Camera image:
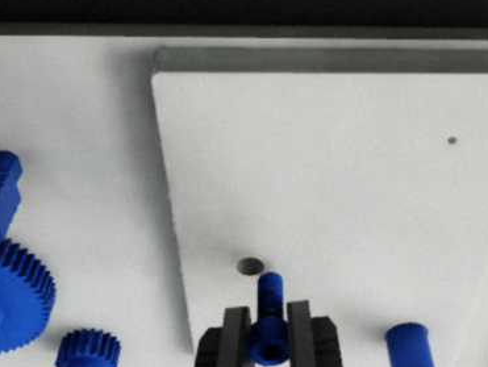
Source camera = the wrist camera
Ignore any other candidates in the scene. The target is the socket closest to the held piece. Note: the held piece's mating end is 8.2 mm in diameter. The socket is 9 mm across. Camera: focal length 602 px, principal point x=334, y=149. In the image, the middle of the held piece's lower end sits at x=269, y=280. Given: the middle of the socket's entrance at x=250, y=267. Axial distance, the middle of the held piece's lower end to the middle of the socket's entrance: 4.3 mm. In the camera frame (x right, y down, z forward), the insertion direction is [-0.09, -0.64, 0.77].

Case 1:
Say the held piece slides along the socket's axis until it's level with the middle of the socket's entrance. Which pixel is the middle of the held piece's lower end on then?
x=269, y=270
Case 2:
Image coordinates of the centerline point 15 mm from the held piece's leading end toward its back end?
x=270, y=316
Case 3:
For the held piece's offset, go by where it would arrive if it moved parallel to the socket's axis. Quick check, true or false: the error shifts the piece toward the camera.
False
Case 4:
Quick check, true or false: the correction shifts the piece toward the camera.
True
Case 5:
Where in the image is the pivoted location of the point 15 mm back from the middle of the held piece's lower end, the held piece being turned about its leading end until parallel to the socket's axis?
x=270, y=319
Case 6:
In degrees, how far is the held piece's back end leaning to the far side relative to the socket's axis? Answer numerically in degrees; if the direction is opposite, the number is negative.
-5
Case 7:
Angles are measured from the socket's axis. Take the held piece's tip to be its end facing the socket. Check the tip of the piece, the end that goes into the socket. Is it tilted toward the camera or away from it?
Away from it
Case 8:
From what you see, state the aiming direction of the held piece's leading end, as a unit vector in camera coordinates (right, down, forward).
[-0.10, -0.56, 0.82]
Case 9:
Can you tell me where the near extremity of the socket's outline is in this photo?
x=250, y=258
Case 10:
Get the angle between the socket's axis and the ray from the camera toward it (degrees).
50
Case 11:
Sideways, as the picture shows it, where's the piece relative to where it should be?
Too far right
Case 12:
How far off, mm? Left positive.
-6.5 mm
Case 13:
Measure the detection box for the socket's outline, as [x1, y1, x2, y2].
[236, 258, 263, 275]
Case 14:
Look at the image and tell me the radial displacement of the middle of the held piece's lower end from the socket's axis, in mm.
6.8
